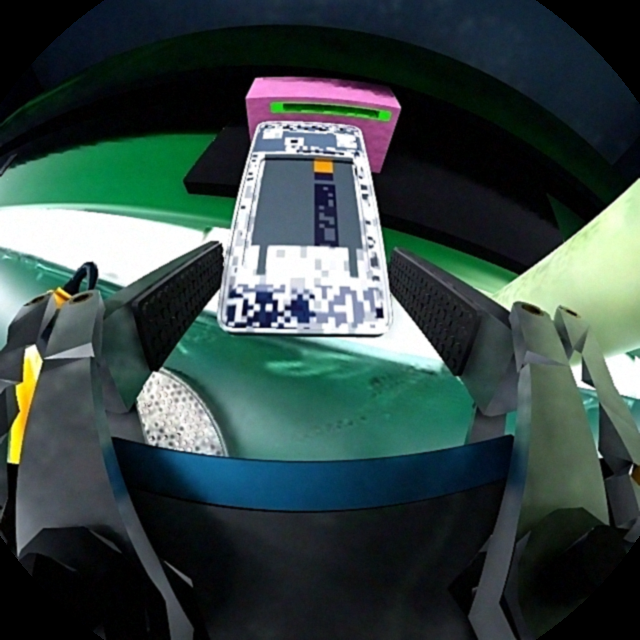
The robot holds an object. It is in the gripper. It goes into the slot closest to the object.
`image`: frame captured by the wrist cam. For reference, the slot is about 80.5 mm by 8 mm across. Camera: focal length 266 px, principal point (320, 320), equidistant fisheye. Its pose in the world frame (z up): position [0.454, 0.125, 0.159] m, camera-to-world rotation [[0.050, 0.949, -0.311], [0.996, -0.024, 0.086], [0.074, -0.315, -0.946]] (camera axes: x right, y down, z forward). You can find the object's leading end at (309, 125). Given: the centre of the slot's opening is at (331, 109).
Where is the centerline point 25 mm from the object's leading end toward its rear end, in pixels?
(308, 141)
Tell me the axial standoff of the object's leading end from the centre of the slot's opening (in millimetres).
22.9 mm
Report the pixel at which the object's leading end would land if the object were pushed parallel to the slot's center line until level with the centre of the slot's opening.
(309, 113)
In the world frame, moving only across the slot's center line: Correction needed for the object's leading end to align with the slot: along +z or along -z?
+z
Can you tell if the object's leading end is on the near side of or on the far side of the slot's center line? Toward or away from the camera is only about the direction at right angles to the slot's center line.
far side
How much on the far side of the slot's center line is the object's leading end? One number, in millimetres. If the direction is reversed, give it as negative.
+3.4
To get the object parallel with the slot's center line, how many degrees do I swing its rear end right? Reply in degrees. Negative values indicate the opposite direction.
+0.1
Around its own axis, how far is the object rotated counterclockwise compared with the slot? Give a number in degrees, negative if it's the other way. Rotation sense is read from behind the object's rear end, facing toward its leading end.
-0.6
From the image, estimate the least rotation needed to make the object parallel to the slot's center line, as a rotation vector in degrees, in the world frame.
[0, 0, 0]
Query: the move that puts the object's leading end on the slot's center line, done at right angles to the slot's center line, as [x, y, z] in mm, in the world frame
[0.7, 17.9, 5.3]
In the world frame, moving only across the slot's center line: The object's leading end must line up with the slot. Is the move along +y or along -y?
+y
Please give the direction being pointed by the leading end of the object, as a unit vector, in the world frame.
[-1.00, 0.04, 0.00]
